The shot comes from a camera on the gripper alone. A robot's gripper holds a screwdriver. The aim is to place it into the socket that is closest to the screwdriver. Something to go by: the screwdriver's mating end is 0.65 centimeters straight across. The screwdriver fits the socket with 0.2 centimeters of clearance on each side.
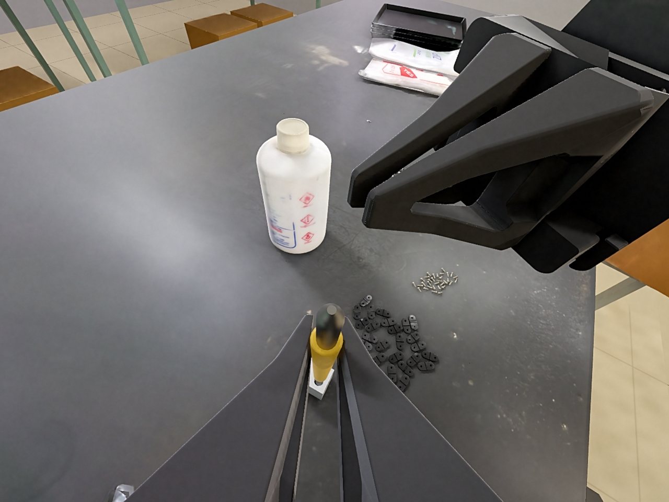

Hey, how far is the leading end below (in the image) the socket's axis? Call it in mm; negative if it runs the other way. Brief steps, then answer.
Leading end at (319, 382), socket at (318, 380)
Gap along the axis ≈ 26.8 mm
Pushed straight in, it lands at (318, 387)
Its miss has a component of 6.6 px toward the bottom of the picture
Scale that way ≈ 1.0 px/mm
Offset = 6.6 / 1.0 = 6.6 mm
Answer: 6.6

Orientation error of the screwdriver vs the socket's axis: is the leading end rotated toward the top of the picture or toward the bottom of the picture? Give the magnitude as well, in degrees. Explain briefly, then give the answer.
Leading end at (319, 382)
50 mm back along its center line: (319, 378)
If it were straight, that would be at (321, 370)
The difference has a component of 8.5 px toward the bottom of the picture
At about 1.26 px/mm, that's 8.5 / 1.26 = 6.7 mm
Its top leans asin(6.7 / 50) = 8° that way, so its leading end points toward the top of the picture
Answer: 8 degrees up

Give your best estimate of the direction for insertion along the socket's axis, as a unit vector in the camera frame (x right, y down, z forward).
[-0.08, 0.59, 0.80]

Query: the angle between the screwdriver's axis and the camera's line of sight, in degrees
3

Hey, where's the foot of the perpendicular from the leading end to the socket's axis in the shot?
(319, 375)
